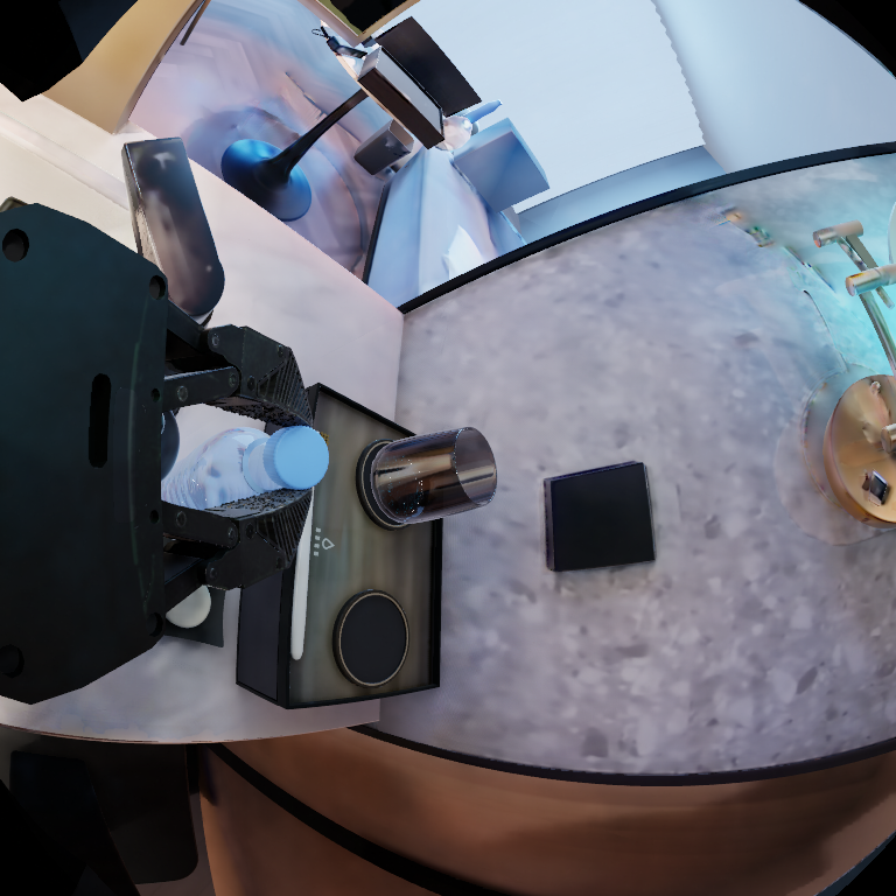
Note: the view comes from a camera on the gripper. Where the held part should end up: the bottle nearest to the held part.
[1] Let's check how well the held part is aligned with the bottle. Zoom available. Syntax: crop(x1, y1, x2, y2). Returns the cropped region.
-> crop(220, 420, 340, 540)
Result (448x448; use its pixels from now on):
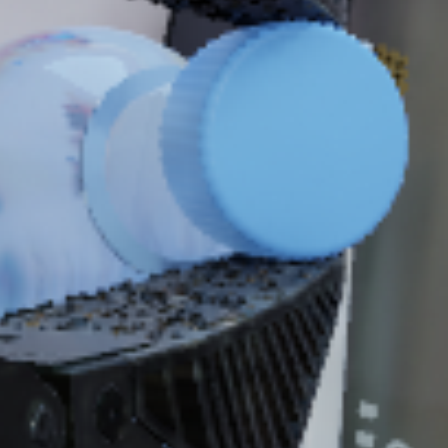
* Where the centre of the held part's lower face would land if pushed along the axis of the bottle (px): [213, 159]
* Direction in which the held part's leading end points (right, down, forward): [-0.74, 0.02, 0.67]
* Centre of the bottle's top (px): [216, 160]
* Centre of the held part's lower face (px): [263, 140]
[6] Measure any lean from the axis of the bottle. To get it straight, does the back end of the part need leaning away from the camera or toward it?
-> Away from the camera
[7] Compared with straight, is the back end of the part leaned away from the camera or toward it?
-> Toward the camera
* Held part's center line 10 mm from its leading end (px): [296, 140]
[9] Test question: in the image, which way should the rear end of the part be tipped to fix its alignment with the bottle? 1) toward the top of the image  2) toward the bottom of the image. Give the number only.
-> 1
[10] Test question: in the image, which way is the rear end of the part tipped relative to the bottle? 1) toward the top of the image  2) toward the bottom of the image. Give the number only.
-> 2
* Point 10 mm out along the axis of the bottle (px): [254, 146]
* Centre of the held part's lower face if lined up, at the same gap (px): [265, 142]
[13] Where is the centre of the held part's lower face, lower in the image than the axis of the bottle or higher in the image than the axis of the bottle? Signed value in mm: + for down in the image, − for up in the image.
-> 0
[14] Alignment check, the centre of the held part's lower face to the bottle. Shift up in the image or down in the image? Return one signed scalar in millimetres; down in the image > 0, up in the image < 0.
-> 0
